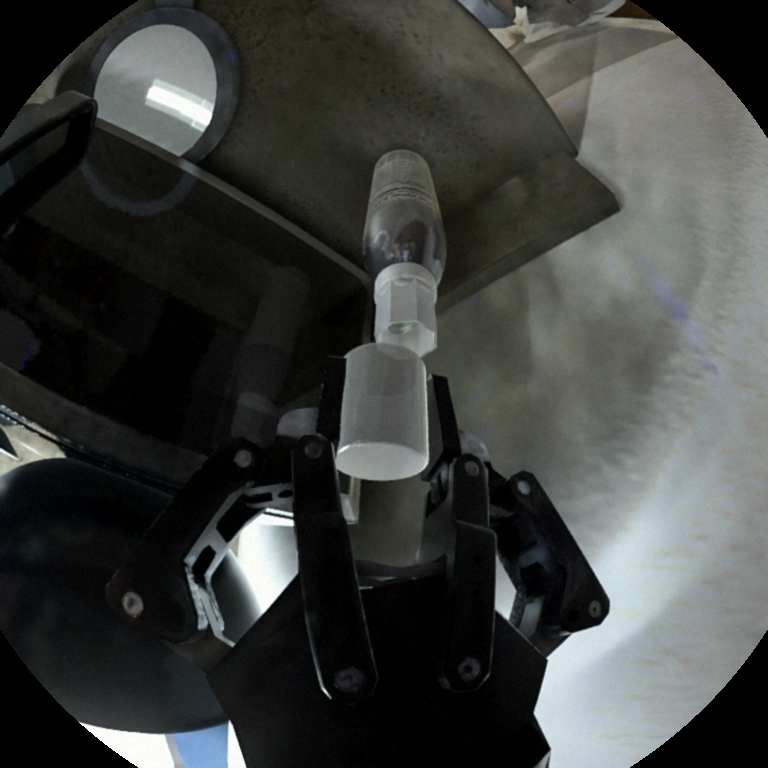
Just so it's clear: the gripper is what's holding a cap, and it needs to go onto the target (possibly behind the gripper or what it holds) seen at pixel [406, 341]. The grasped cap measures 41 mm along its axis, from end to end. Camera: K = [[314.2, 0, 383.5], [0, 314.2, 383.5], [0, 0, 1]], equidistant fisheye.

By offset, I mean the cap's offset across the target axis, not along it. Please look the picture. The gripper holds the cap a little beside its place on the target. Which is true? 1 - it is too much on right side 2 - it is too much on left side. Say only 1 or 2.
2
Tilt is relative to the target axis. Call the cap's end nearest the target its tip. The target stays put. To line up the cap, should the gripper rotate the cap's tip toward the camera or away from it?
Rotate the tip 7° toward the camera.
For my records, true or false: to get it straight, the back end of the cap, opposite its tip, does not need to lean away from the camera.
False
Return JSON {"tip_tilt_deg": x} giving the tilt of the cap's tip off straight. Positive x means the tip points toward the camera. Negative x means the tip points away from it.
{"tip_tilt_deg": -7}
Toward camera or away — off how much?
3 mm toward the camera.
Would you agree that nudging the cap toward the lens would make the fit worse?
Yes
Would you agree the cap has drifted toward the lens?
Yes
